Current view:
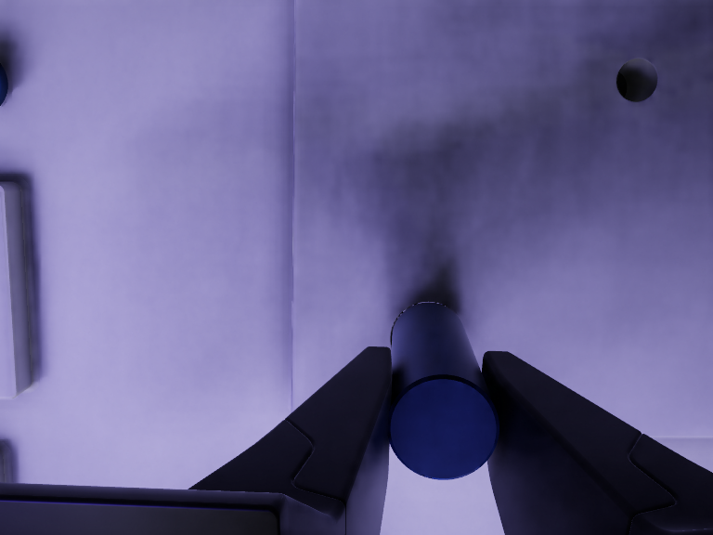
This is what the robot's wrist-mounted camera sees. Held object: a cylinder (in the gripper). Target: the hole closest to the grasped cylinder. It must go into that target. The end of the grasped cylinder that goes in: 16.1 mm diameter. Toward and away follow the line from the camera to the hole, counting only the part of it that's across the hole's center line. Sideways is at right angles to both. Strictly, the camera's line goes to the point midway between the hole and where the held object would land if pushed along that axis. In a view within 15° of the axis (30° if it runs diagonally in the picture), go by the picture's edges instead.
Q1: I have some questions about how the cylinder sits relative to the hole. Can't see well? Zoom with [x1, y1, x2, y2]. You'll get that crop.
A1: [340, 260, 550, 470]
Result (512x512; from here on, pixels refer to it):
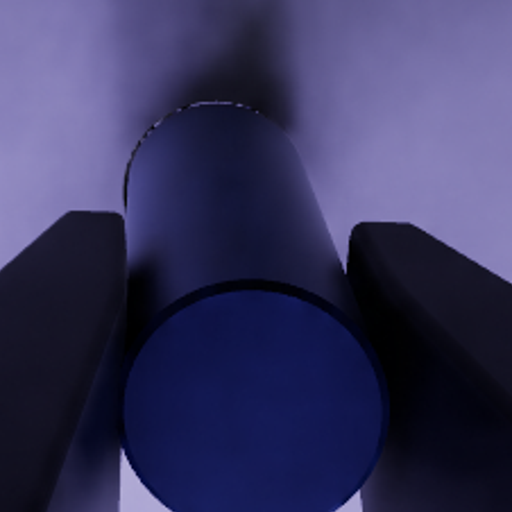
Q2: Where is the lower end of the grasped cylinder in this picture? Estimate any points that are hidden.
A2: (216, 188)
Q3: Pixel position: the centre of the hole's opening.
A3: (213, 190)
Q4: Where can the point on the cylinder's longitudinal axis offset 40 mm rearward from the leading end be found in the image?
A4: (244, 353)
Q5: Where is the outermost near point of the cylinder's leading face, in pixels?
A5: (171, 113)
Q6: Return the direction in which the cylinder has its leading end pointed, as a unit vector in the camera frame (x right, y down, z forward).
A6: [0.07, -0.16, 0.99]
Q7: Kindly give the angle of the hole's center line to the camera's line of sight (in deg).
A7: 18 deg
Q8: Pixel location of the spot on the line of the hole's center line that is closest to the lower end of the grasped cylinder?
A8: (222, 204)
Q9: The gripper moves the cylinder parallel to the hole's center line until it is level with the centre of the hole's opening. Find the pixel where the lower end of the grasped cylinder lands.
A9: (208, 174)
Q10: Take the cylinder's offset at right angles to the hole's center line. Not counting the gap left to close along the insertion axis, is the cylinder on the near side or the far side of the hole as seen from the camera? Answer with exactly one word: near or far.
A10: near
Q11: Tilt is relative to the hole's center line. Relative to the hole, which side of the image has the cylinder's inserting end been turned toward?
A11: Right
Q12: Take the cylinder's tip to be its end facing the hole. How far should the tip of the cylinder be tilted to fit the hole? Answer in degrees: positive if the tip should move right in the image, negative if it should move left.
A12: -6°
